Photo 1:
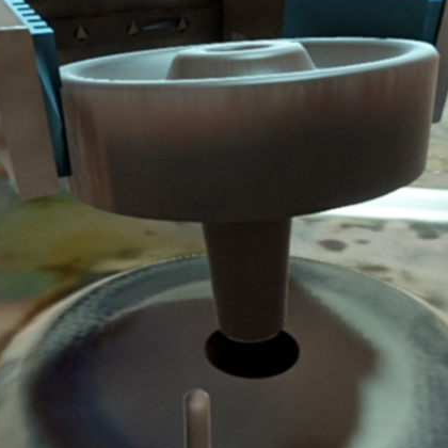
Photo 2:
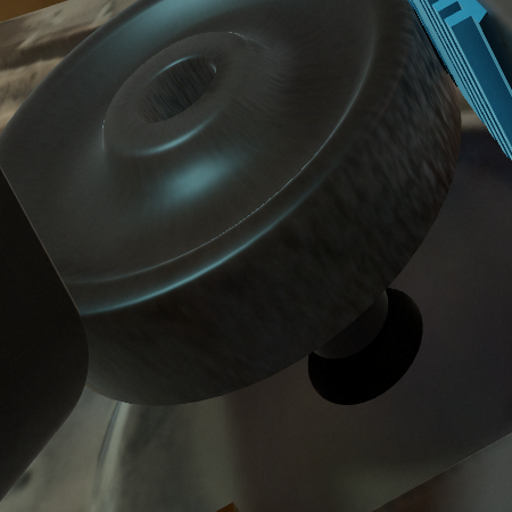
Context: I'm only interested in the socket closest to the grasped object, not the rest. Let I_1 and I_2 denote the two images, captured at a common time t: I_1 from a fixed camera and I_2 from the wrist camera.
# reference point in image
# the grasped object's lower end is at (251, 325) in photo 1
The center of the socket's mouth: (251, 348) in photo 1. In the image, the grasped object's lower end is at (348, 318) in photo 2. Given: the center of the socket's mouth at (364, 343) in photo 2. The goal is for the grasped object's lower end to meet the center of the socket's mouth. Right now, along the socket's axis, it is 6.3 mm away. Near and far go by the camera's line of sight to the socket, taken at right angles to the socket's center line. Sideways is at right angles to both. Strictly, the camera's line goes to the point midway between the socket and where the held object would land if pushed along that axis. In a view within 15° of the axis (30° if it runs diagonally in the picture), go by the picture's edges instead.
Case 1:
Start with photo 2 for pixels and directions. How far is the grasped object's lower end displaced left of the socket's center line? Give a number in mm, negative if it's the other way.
-0.5

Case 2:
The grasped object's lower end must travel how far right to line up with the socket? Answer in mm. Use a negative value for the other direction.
-0.5

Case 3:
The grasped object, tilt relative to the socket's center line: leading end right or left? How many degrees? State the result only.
1° left

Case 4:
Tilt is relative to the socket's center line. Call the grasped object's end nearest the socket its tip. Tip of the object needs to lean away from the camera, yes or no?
No

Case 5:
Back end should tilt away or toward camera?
away
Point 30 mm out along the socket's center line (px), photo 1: (257, 221)
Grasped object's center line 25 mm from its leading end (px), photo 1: (246, 213)
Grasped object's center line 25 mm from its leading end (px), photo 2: (276, 225)
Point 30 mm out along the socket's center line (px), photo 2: (270, 227)
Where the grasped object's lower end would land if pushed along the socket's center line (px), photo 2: (366, 341)
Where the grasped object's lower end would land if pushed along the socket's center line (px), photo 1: (250, 349)
